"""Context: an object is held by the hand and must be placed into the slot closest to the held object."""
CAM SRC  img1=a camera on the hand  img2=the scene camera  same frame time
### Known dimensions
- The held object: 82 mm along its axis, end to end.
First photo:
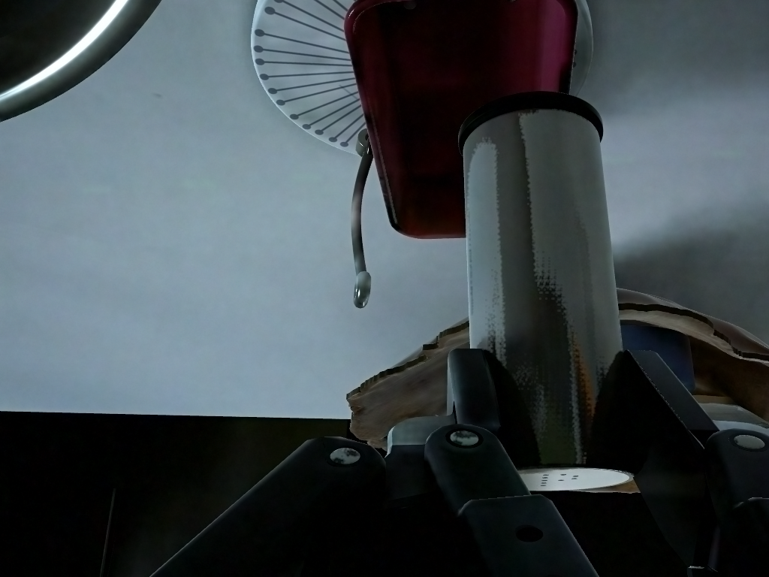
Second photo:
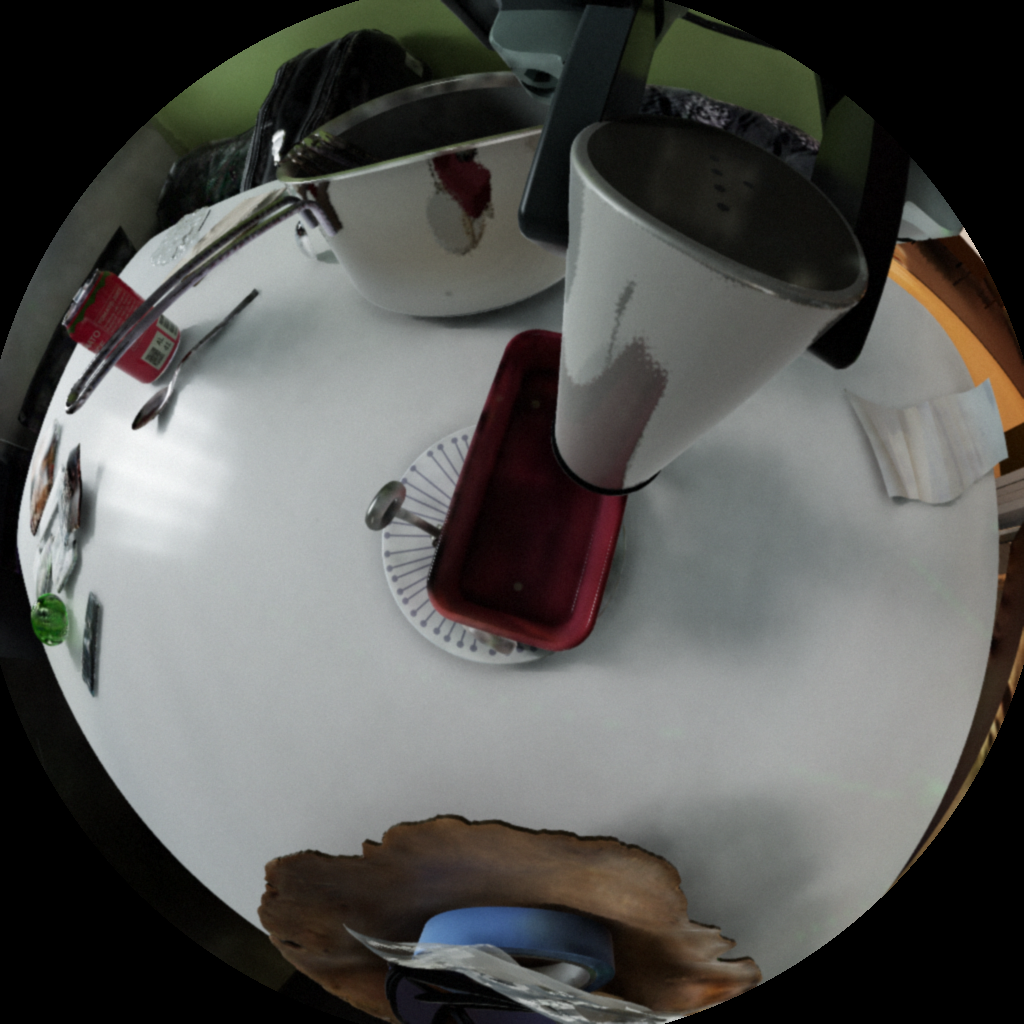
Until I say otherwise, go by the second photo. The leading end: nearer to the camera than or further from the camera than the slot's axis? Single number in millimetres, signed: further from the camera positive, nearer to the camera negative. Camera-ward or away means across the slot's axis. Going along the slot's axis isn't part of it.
11
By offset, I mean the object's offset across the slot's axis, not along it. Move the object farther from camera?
No
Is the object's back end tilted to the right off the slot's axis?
Yes
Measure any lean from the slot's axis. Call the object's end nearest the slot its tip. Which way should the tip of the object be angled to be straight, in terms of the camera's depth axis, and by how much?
Toward the camera, 4°
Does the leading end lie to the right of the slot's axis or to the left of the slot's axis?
Right
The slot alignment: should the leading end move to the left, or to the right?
Left
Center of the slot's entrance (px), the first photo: (466, 140)
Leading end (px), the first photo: (529, 132)
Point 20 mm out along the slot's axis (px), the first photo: (466, 206)
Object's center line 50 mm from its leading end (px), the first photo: (543, 329)
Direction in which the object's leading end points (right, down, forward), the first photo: [0.01, -0.93, 0.37]
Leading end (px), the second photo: (610, 437)
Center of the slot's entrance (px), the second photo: (548, 468)
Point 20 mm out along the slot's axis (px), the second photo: (547, 442)
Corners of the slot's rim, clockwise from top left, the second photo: (519, 329), (646, 358), (579, 650), (427, 603)
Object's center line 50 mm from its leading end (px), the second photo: (660, 341)
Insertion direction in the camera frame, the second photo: [0.09, 0.20, 0.97]
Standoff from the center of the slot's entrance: 7 mm
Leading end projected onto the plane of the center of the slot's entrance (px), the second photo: (606, 446)
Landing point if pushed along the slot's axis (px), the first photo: (528, 109)
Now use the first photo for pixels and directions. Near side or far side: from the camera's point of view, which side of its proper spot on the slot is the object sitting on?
Near side
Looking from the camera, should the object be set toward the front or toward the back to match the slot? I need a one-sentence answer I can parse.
It should be set toward the back.
